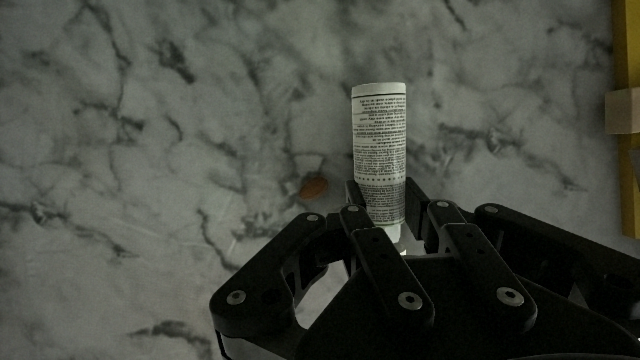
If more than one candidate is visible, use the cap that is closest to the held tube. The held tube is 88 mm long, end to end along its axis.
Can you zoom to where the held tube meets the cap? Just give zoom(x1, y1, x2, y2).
zoom(310, 100, 500, 290)
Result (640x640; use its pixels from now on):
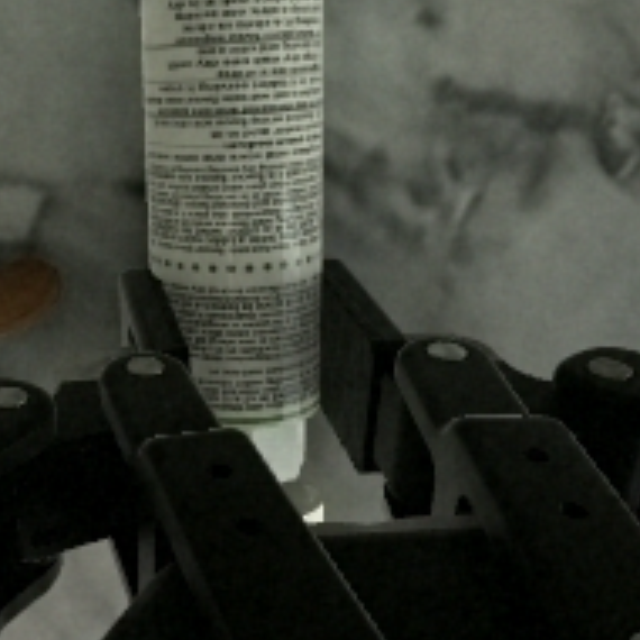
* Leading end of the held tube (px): (237, 460)
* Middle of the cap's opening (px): (240, 494)
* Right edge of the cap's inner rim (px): (312, 497)
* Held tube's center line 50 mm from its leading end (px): (233, 185)
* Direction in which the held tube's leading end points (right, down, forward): [0.06, 0.97, 0.22]
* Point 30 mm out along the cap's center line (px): (238, 330)
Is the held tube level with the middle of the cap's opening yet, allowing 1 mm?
No
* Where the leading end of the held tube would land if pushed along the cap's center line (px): (238, 494)
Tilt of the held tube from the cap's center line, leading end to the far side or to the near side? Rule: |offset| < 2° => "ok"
Far side
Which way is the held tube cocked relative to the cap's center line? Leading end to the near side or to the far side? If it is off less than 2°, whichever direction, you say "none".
Far side
